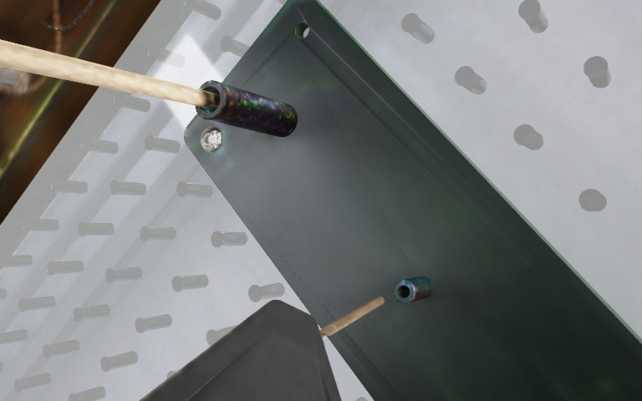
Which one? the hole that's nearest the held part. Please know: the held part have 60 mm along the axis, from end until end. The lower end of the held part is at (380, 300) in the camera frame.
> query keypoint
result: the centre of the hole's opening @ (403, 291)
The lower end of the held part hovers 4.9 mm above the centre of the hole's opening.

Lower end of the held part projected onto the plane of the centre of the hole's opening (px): (387, 298)
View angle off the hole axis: 22°
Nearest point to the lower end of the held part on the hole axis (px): (396, 293)
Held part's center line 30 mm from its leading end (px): (329, 330)
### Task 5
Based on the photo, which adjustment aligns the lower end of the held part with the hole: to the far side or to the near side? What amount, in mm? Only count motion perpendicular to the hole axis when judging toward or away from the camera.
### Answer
Near side, 5.0 mm
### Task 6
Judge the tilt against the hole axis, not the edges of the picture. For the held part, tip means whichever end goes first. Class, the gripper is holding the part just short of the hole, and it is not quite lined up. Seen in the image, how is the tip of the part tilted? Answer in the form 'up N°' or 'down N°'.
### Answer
up 7°
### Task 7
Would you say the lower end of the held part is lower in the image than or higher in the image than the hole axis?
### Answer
Lower
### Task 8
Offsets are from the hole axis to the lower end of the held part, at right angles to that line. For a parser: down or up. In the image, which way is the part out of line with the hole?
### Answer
down
